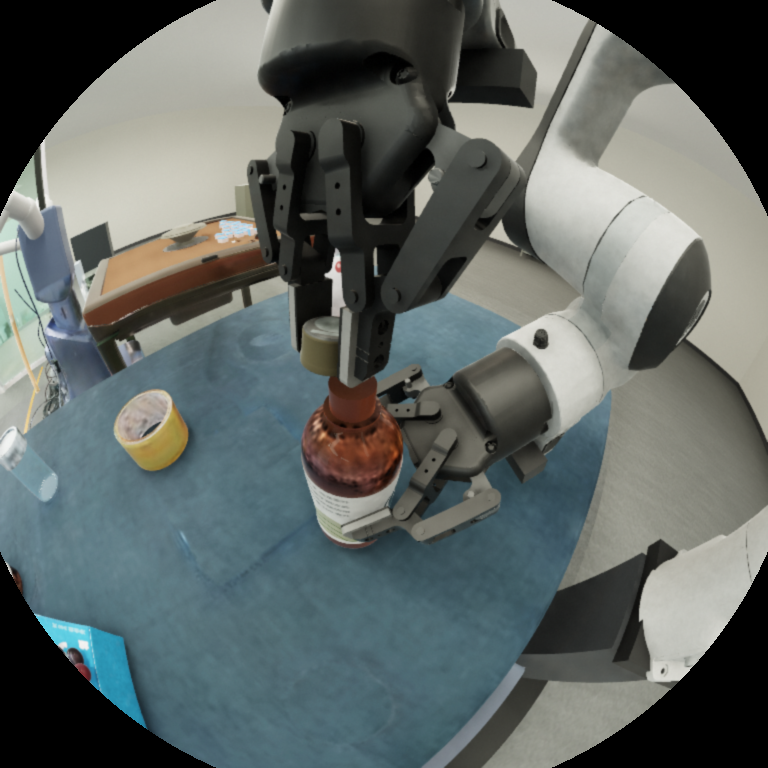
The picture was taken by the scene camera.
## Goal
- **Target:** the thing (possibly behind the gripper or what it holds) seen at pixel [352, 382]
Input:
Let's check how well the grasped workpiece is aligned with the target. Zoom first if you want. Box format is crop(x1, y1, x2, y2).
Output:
crop(280, 290, 430, 440)
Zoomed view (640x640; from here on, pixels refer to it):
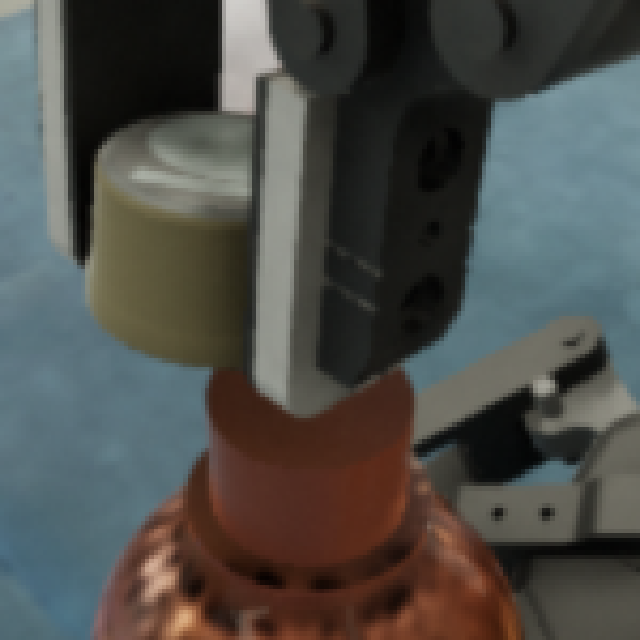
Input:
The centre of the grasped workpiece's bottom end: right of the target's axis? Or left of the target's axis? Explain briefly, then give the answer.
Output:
Leading end at [217, 297], target at [310, 395]
Gap along the axis ≈ 10.2 mm
Pushed straight on, it lands at [220, 363]
Its miss has a component of 89.9 px left
Scale that way ≈ 8.27 px/mm
Offset = 89.9 / 8.27 = 10.9 mm
Answer: Left
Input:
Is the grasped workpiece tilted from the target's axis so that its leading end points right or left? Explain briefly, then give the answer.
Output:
Leading end at [217, 297]
10 mm back along its center line: [223, 221]
If it were straight, that would be at [215, 226]
The difference has a component of 7.6 px right
At about 8.85 px/mm, that's 7.6 / 8.85 = 0.9 mm
Its back end leans asin(0.9 / 10) = 5° that way, so its leading end points left
Answer: Left
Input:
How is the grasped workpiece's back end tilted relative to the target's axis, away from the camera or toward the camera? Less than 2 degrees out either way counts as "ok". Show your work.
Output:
If it were straight, the grasped workpiece would be seen about 53° from end-on
It's seen about 59° from end-on
Its back end leans 59 - 53 = 6° away from the camera, so its leading end points toward the camera
Answer: Away
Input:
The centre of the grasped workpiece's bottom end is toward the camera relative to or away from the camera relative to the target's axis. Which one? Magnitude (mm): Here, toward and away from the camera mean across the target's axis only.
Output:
6.0 mm away
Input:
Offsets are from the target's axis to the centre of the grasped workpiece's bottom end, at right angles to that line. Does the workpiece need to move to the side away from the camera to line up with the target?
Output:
No
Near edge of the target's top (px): [314, 471]
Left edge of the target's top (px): [204, 396]
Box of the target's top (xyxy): [206, 329, 414, 470]
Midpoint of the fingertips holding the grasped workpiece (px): [229, 257]
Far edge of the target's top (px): [306, 329]
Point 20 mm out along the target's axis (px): [314, 258]
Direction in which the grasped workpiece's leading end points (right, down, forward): [-0.16, 0.81, 0.56]
